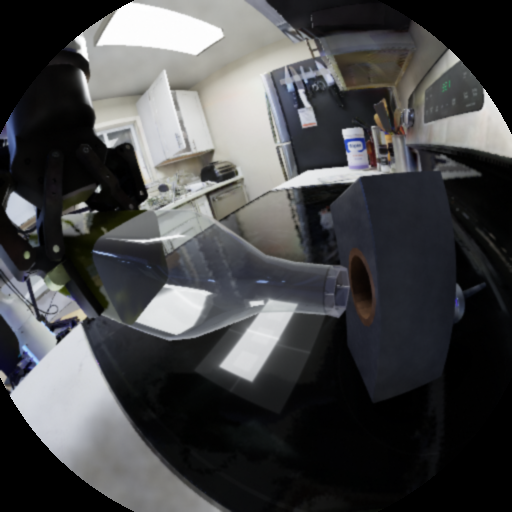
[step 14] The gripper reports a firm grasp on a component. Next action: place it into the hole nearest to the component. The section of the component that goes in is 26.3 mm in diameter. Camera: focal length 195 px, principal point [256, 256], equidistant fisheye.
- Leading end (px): [340, 291]
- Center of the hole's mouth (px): [360, 287]
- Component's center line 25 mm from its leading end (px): [290, 286]
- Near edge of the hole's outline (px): [370, 284]
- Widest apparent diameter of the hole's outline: 64 px
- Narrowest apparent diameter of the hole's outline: 18 px
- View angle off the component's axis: 72°
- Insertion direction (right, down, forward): [0.96, -0.18, -0.20]
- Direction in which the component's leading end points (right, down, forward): [0.99, 0.09, -0.14]
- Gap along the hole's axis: 9.3 mm
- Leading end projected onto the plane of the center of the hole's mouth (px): [358, 287]
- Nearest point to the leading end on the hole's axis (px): [342, 291]
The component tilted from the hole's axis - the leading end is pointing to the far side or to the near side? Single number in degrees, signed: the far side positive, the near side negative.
+7
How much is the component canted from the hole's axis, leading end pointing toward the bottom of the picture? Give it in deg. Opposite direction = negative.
+15
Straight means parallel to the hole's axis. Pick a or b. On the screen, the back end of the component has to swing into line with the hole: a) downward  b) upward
a
